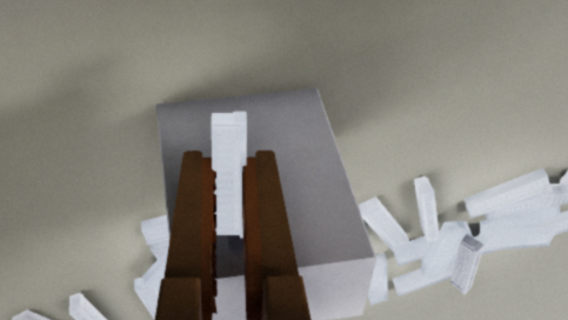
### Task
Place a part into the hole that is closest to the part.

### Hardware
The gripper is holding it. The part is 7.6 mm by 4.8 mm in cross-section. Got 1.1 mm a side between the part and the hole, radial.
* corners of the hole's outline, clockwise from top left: (225, 228), (265, 223), (271, 247), (229, 252)
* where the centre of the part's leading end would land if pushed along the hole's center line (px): (229, 237)

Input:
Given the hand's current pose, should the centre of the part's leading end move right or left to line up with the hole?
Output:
right

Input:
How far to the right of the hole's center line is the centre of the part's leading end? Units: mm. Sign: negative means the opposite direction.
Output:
-4
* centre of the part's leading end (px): (229, 232)

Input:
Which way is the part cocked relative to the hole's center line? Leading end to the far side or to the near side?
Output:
near side
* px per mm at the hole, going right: 4.2

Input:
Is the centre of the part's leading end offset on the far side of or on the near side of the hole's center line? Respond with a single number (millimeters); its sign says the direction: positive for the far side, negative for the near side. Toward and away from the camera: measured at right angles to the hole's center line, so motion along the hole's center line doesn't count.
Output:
0
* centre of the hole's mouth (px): (248, 238)
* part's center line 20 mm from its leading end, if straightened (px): (229, 177)
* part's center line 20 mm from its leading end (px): (229, 160)
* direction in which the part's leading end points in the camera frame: [-0.02, 0.88, 0.47]

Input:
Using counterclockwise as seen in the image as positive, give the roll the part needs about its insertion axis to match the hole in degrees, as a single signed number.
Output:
9

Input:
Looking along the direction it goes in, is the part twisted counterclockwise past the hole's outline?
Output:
No.
